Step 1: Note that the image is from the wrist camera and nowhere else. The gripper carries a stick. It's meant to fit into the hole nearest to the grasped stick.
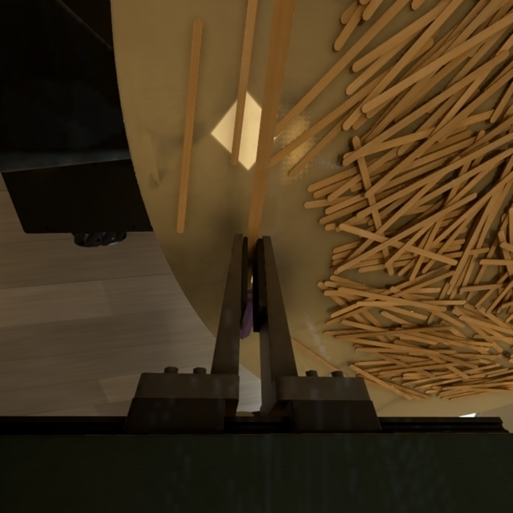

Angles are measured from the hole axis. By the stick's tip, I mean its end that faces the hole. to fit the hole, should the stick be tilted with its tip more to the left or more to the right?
left
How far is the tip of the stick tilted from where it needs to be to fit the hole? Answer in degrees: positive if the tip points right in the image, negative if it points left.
+4.2°
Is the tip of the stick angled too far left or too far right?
Too far right
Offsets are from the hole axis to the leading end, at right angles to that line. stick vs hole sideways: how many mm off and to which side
6.1 mm, left
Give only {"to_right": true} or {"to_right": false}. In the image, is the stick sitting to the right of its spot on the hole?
{"to_right": false}
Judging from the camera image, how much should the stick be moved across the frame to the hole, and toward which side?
6.1 mm toward the right
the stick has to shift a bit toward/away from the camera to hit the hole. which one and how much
away, 2.9 mm
